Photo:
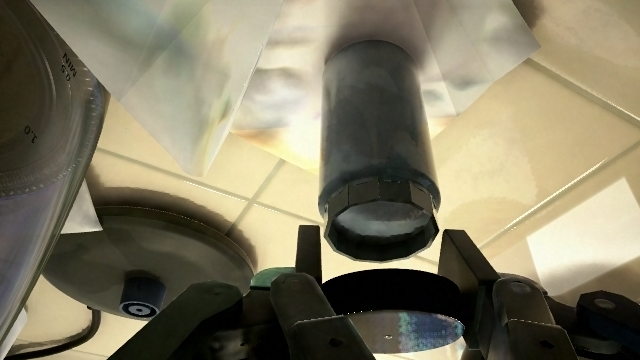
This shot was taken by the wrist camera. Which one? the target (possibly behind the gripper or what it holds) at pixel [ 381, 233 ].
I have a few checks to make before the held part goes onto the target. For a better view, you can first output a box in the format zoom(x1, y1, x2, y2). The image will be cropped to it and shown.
zoom(250, 150, 460, 360)
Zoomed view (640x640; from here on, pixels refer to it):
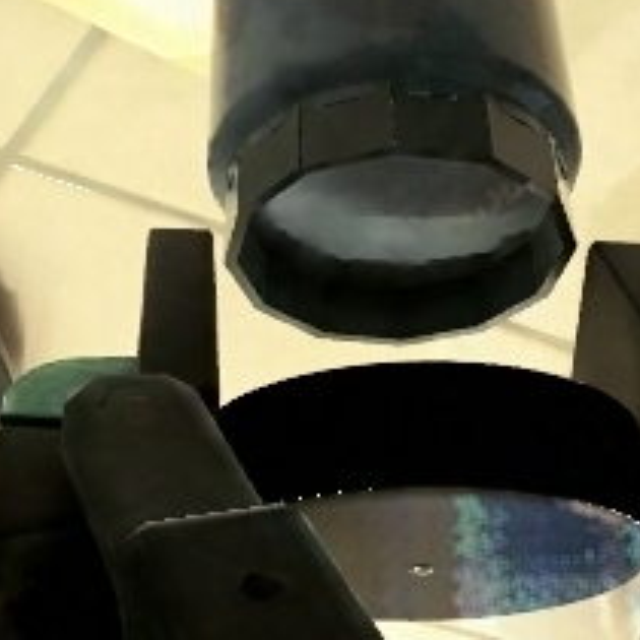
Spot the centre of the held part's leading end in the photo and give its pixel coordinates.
[414, 444]
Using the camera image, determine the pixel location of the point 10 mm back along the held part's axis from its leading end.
[419, 544]
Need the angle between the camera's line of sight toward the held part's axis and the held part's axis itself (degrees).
70 deg
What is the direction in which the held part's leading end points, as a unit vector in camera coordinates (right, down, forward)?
[0.02, -0.84, 0.54]
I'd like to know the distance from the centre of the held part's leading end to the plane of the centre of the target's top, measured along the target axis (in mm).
21.8 mm
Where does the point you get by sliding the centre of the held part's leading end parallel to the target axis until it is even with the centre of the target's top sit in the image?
[400, 264]
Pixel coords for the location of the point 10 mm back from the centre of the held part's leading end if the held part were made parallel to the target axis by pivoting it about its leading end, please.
[421, 539]
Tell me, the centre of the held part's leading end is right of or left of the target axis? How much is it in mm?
Right, 0.1 mm
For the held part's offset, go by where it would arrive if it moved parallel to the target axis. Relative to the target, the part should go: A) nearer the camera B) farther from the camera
A
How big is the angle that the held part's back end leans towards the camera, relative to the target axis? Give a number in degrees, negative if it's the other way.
-8
